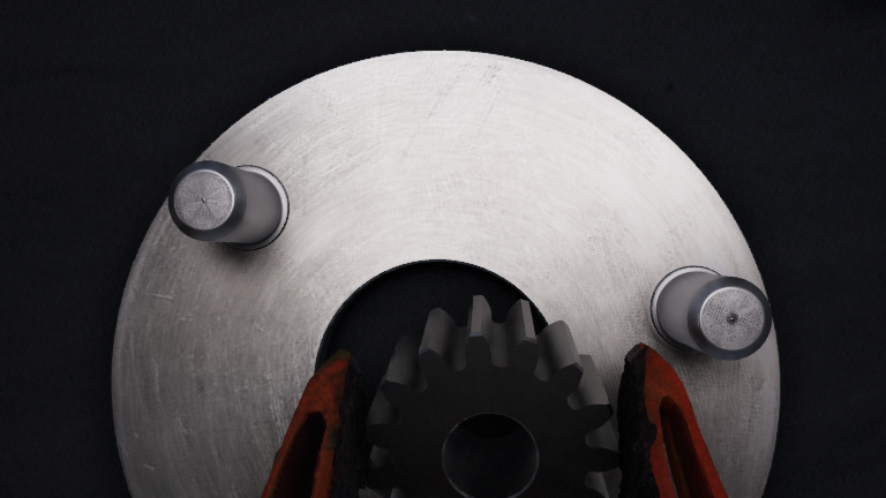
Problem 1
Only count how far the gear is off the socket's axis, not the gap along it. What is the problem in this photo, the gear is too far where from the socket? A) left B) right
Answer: B
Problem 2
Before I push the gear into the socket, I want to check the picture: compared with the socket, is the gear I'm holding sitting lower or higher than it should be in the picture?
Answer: lower
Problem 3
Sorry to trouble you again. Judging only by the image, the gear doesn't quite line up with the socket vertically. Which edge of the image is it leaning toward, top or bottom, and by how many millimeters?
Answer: Bottom, 1.7 mm
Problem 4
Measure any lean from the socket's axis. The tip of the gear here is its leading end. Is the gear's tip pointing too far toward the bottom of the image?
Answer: No
